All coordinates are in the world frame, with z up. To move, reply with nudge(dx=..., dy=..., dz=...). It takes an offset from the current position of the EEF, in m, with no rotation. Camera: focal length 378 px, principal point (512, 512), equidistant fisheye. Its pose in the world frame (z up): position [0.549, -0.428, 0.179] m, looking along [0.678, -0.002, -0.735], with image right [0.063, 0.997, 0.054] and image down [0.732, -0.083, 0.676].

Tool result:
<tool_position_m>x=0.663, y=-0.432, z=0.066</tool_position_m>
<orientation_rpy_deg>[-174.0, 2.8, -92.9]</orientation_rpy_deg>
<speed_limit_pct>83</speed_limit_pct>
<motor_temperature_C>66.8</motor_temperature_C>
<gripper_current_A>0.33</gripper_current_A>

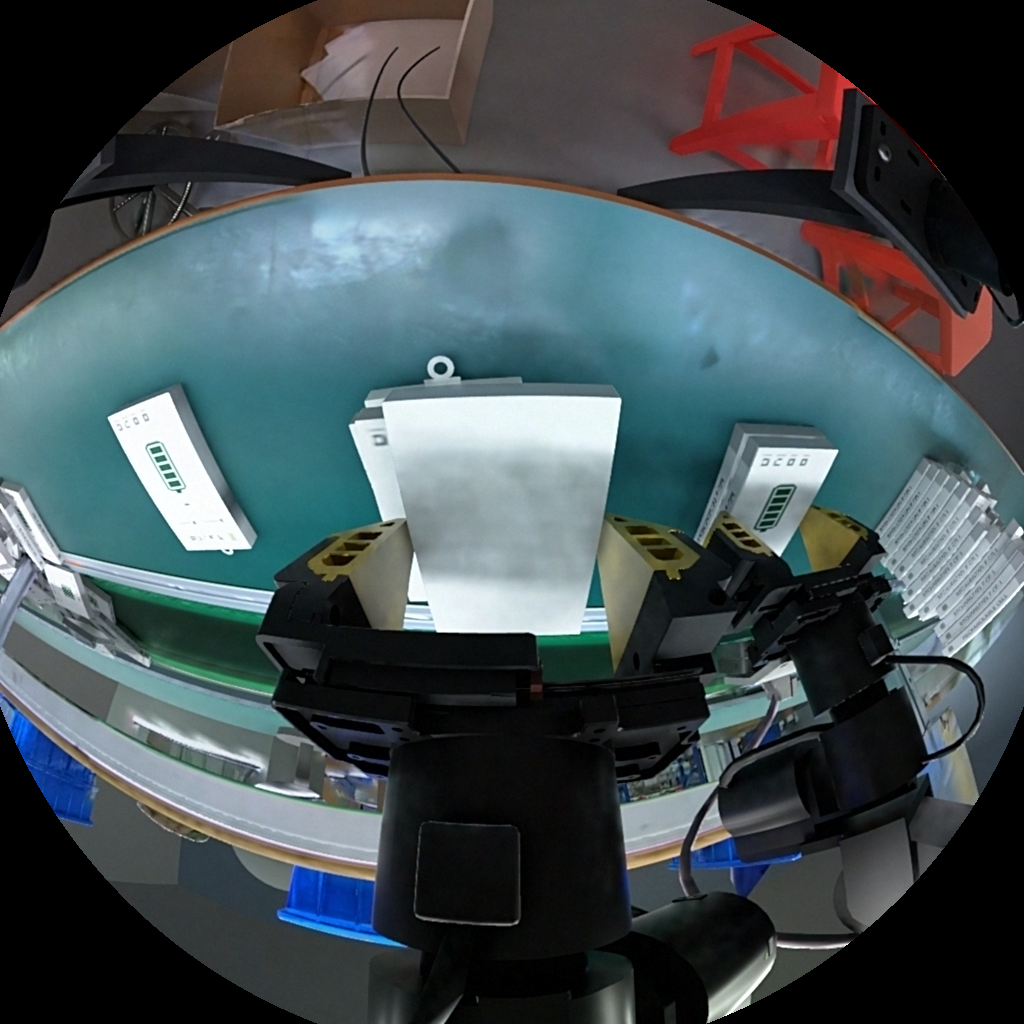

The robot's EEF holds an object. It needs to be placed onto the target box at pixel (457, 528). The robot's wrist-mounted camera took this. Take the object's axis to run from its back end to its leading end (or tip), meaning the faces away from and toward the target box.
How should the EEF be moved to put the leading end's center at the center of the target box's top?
nudge(dx=0.019, dy=-0.025, dz=-0.021)
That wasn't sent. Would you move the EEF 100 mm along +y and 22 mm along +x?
nudge(dx=0.022, dy=0.100, dz=0.000)
